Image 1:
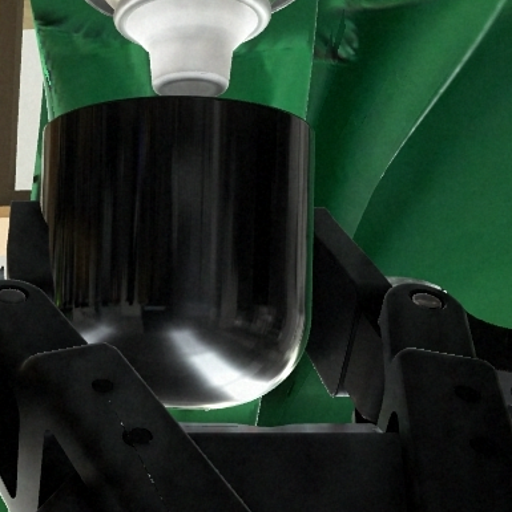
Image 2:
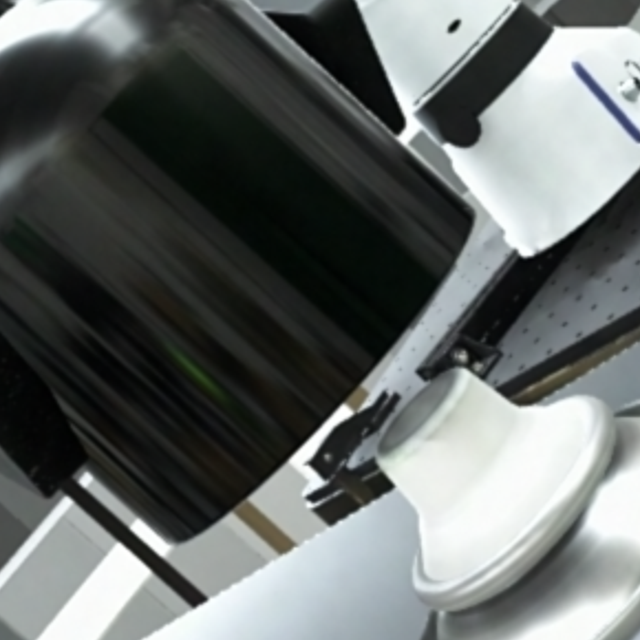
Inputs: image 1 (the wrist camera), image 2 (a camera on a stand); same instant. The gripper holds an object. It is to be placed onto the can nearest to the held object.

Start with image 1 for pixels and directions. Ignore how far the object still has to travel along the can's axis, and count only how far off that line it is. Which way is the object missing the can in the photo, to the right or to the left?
It's missing it to the left.
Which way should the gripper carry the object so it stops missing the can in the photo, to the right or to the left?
It should carry it to the right.
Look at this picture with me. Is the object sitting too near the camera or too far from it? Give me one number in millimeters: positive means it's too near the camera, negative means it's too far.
+4 mm
